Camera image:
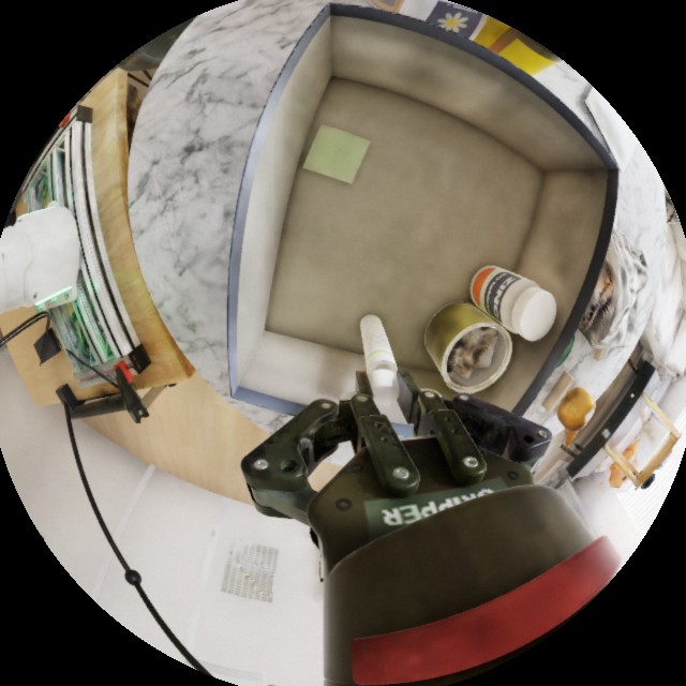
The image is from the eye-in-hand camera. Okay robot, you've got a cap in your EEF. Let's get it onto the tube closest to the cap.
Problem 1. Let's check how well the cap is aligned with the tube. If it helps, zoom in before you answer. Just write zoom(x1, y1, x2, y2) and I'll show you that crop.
zoom(330, 320, 440, 430)
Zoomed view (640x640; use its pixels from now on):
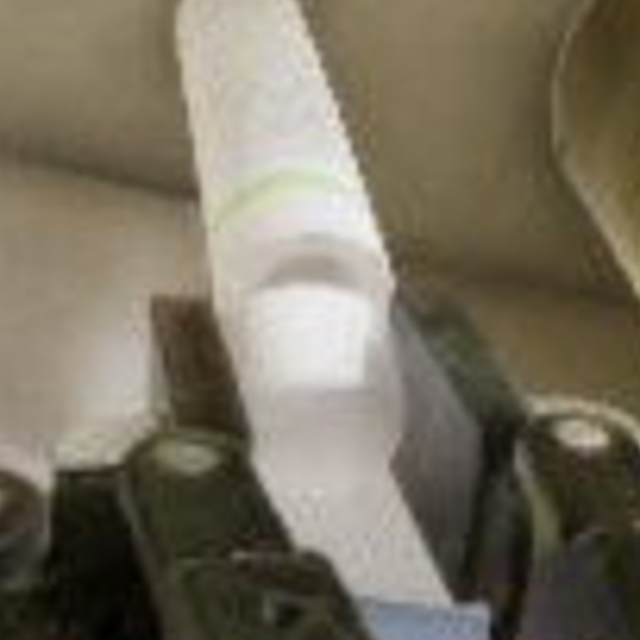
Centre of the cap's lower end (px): (293, 351)
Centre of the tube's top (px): (307, 306)
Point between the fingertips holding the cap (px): (292, 365)
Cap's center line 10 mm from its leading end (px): (303, 416)
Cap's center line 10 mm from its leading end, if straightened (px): (304, 402)
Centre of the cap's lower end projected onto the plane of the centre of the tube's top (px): (277, 284)
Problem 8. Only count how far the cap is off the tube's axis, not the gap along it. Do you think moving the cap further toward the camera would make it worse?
Yes
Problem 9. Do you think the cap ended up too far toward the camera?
Yes
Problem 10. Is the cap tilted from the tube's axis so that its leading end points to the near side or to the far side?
Near side
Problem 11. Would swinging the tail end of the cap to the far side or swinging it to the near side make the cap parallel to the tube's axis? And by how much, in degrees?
Near side, 13°
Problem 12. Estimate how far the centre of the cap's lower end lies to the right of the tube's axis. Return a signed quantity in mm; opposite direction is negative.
-3
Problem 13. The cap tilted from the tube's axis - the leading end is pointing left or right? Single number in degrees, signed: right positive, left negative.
+3
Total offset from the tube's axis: 5 mm
